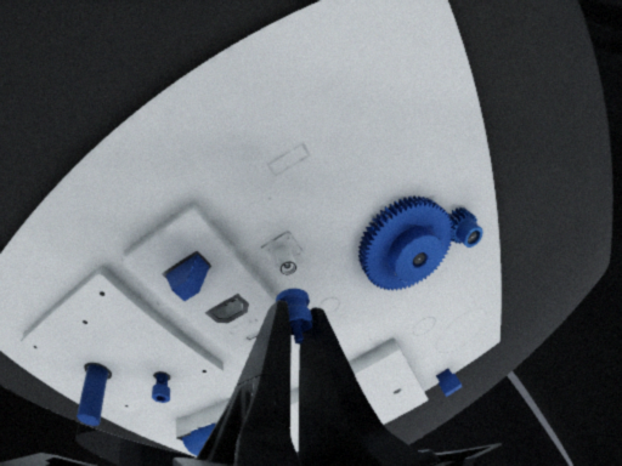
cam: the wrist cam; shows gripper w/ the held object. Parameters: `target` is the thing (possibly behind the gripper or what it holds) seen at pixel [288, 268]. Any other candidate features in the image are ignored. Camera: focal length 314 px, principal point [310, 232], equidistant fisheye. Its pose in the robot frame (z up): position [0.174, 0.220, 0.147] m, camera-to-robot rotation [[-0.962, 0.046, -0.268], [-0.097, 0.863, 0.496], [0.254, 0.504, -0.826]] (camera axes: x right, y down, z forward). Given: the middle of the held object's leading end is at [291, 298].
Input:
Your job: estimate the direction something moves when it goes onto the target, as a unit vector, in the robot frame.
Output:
[0.00, 0.00, -1.00]
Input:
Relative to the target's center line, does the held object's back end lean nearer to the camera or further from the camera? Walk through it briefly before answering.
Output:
If it were straight, the held object would be seen about 44° from end-on
It's seen about 52° from end-on
Its back end leans 52 - 44 = 8° further from the camera, so its leading end points nearer to the camera
Answer: Further
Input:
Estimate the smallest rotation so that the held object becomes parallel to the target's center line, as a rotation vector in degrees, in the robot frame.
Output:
[9, -4, 0]
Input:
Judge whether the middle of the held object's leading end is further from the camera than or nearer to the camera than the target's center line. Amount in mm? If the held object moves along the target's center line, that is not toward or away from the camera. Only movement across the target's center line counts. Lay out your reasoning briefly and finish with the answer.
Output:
Leading end at [291, 298], target at [288, 268]
Gap along the axis ≈ 22.8 mm
Pushed straight on, it lands at [282, 267]
Its miss has a component of 3.1 px nearer to the camera
Scale that way ≈ 1.58 px/mm
Offset = 3.1 / 1.58 = 2.0 mm
Answer: Nearer, 2.0 mm
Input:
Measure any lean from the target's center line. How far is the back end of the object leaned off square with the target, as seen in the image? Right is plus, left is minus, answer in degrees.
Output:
-6°
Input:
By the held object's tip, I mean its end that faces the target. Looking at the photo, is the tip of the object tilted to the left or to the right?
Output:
To the right.
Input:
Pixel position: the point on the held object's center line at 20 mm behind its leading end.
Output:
[298, 337]
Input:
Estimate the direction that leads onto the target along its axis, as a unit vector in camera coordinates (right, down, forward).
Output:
[-0.25, -0.50, 0.83]
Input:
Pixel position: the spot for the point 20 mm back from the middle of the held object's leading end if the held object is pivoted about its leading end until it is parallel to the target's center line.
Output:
[302, 331]
